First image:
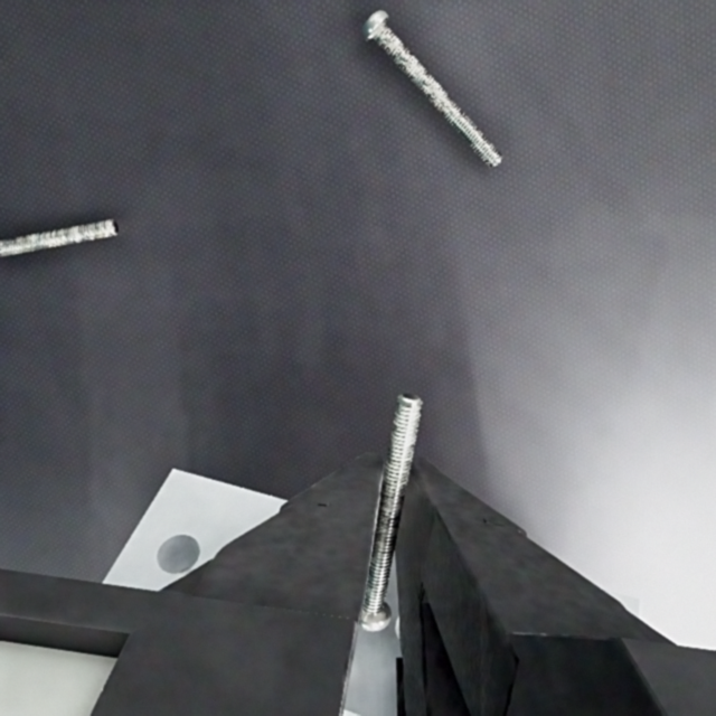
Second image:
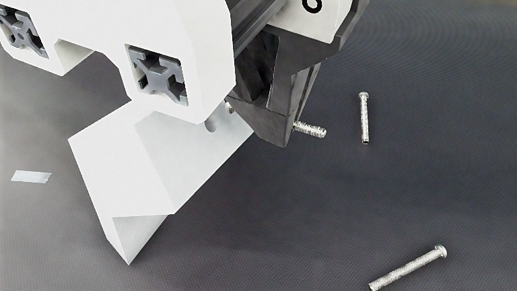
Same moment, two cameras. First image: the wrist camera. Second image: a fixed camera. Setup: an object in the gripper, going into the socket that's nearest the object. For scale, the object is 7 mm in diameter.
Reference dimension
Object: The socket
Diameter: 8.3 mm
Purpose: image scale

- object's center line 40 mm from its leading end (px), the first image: (408, 412)
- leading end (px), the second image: (227, 104)
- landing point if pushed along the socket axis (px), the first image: (369, 634)
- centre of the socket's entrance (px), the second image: (210, 122)
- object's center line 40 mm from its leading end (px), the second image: (318, 132)
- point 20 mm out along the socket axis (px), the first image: (425, 575)
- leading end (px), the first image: (369, 621)
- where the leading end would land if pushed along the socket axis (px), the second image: (217, 106)
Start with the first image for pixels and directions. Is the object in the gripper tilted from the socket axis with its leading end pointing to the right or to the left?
left
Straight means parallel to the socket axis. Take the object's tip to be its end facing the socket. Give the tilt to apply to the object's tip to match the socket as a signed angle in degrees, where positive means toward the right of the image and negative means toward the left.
+6.0°
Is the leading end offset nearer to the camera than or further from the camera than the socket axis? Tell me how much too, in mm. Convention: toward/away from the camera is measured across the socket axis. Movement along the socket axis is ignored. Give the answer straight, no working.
nearer, 1.9 mm
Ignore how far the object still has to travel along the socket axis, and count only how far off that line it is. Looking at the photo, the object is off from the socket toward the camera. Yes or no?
Yes
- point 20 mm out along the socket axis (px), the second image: (251, 114)
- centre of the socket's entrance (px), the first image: (418, 628)
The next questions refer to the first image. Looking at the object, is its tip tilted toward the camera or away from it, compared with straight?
toward
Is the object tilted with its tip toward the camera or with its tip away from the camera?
It's tilted 26.7° with its tip toward the camera.
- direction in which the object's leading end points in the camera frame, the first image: [-0.14, 0.93, 0.33]
